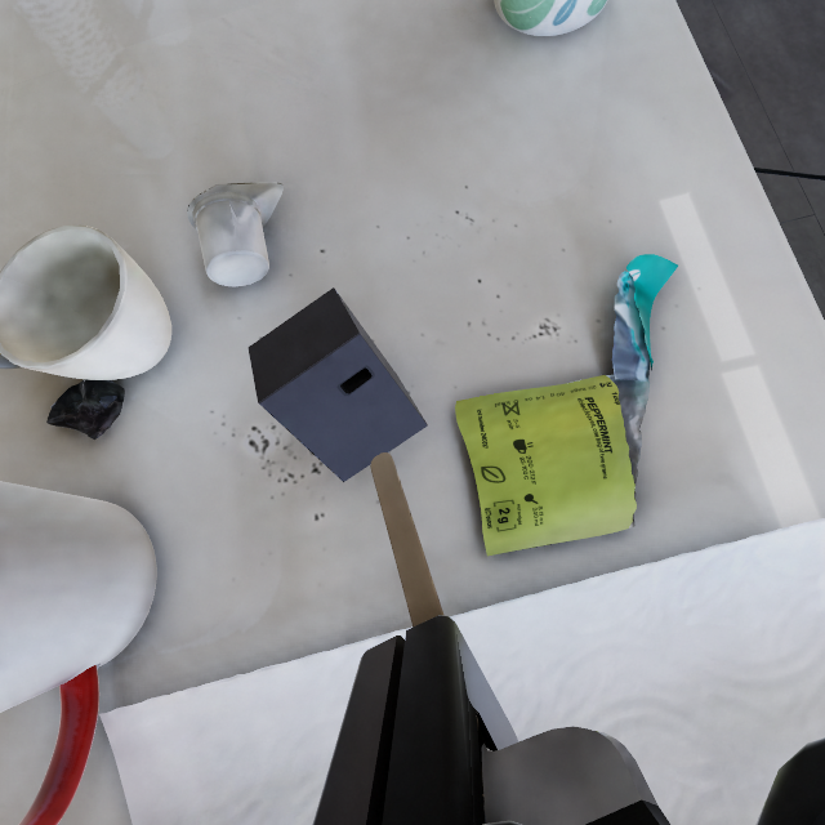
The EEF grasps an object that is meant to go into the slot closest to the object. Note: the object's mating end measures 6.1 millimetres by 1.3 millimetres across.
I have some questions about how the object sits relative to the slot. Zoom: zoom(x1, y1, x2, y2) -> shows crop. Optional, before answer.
zoom(210, 320, 490, 600)
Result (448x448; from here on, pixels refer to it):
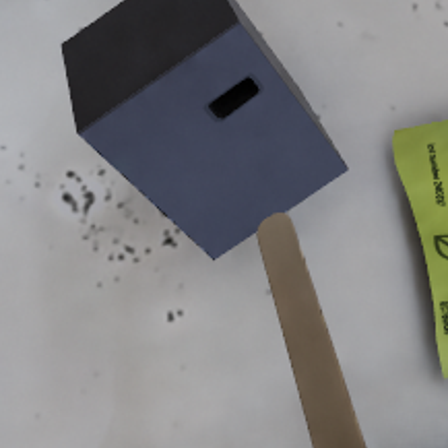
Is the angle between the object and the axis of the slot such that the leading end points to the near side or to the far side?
Far side
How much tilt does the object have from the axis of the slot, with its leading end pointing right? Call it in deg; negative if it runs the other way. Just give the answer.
5.4
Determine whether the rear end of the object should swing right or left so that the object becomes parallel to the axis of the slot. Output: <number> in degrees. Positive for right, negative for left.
5.4
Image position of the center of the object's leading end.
(271, 218)
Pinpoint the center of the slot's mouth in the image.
(234, 98)
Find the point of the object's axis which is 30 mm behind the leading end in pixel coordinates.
(318, 380)
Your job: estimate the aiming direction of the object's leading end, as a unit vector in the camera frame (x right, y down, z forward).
[-0.24, -0.58, 0.78]
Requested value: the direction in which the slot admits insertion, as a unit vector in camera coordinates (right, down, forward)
[-0.34, -0.57, 0.75]
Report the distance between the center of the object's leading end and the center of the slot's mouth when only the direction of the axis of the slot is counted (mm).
33 mm
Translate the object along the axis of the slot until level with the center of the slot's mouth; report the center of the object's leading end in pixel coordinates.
(219, 103)
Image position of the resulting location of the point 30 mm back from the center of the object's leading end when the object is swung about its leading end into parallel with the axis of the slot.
(342, 376)
